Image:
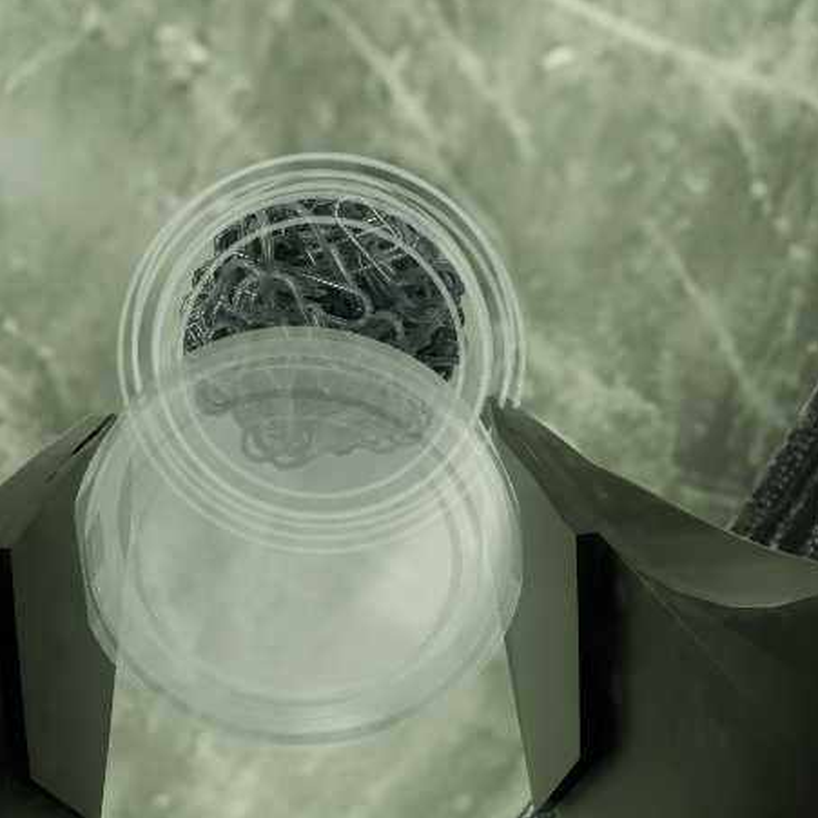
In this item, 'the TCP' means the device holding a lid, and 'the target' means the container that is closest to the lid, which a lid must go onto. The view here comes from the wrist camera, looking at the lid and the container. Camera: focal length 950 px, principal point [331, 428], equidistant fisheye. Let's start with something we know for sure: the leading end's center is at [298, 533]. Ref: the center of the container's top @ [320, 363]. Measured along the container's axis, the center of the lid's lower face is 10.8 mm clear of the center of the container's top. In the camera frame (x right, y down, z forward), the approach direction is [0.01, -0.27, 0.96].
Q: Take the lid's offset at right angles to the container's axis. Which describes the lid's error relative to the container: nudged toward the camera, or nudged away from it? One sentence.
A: It's nudged away from the camera.
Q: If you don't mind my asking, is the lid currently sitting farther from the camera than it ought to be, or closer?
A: farther
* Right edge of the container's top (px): [488, 385]
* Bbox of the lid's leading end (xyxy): [90, 325, 508, 705]
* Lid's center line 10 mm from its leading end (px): [296, 566]
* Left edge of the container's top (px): [151, 342]
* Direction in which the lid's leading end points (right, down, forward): [0.00, -0.33, 0.94]
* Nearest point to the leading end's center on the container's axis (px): [318, 380]
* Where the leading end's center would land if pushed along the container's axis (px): [302, 505]
